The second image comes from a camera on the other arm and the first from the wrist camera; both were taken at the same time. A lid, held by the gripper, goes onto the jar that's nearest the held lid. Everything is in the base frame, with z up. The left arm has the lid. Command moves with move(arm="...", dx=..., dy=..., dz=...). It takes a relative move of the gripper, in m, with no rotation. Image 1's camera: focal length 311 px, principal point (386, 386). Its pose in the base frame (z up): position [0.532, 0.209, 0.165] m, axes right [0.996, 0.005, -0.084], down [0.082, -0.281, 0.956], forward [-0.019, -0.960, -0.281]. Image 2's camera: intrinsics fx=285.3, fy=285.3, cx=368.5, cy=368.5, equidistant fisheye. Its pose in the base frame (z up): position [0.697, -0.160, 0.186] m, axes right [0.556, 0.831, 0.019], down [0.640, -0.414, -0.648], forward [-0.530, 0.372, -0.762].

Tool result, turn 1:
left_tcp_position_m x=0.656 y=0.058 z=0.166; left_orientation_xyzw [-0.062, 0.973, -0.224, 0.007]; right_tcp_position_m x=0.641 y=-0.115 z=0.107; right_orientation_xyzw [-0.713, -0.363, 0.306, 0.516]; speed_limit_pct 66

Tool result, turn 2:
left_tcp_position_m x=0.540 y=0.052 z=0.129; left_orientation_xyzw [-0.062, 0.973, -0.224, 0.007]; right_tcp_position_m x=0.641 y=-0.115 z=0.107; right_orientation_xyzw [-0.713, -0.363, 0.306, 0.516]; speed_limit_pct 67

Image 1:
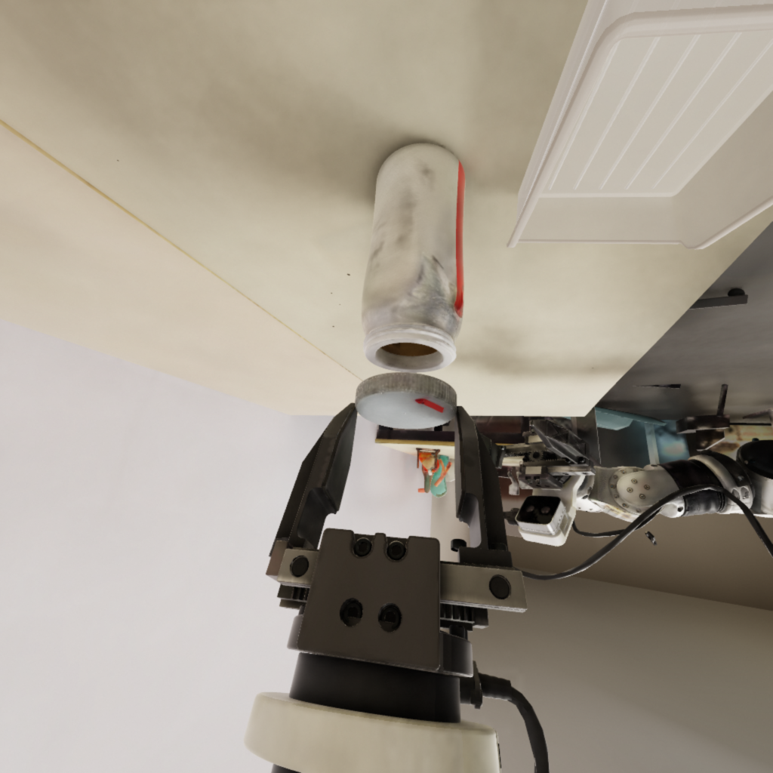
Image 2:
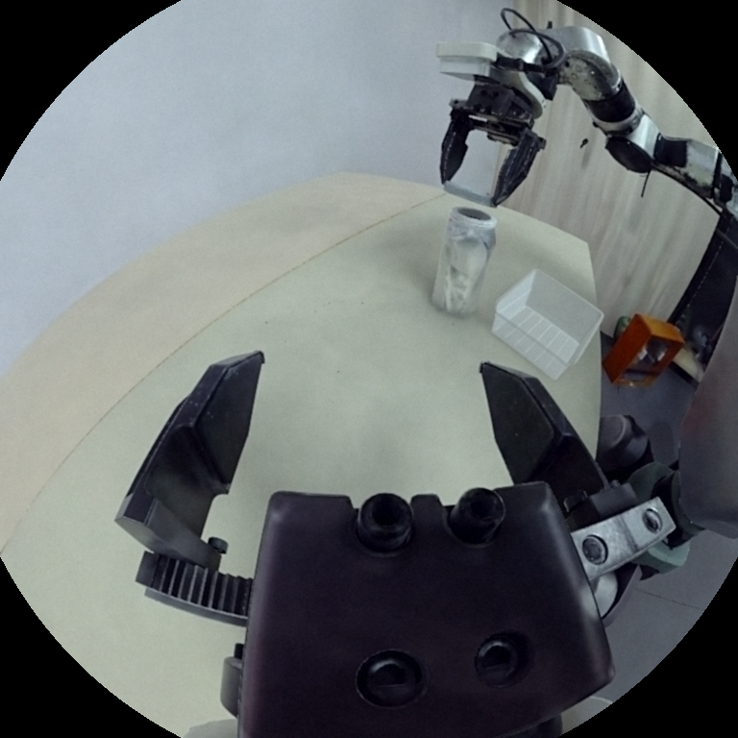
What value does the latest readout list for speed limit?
67%
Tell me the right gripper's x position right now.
0.641 m
